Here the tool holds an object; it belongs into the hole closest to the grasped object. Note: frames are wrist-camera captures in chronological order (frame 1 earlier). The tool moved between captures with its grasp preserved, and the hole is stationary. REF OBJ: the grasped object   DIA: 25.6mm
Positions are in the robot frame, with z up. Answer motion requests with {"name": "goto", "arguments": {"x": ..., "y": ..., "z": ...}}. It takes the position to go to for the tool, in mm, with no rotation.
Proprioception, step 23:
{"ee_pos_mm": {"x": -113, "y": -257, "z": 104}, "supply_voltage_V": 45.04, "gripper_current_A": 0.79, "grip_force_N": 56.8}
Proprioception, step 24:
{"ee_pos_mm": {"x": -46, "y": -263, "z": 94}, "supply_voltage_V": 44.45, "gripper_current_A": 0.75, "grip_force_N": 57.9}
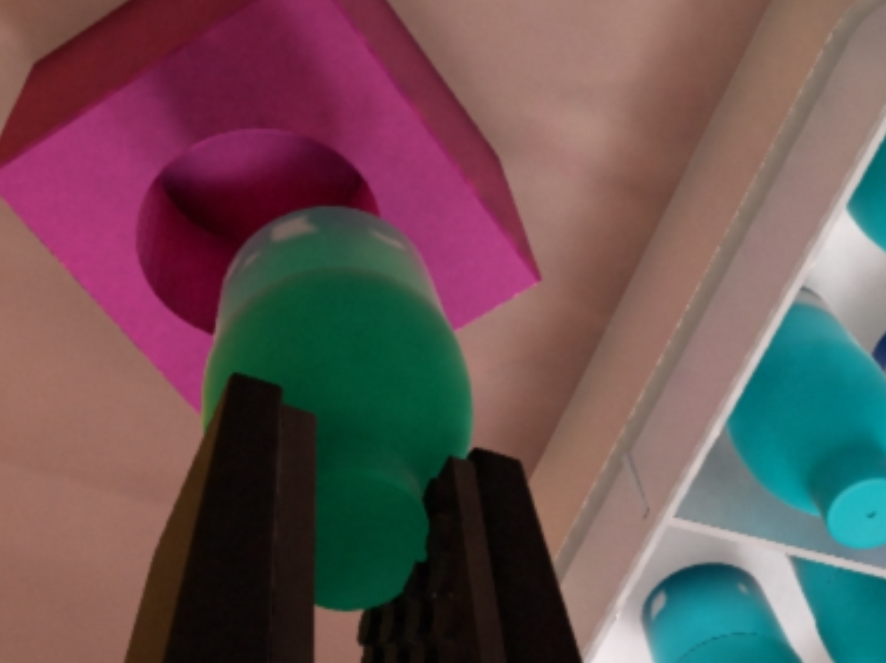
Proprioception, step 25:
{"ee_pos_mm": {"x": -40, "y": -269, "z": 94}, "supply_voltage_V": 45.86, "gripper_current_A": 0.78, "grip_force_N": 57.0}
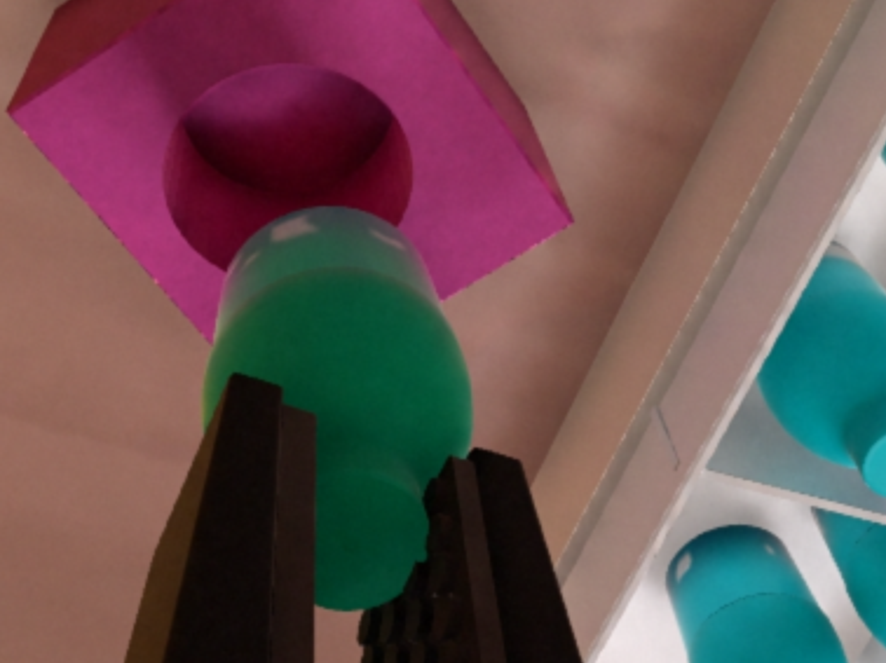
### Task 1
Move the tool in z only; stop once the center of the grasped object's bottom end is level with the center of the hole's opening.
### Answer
{"name": "goto", "arguments": {"x": -40, "y": -269, "z": 72}}
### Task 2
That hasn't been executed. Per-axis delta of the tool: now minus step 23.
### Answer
{"x": 73, "y": -12, "z": -10}
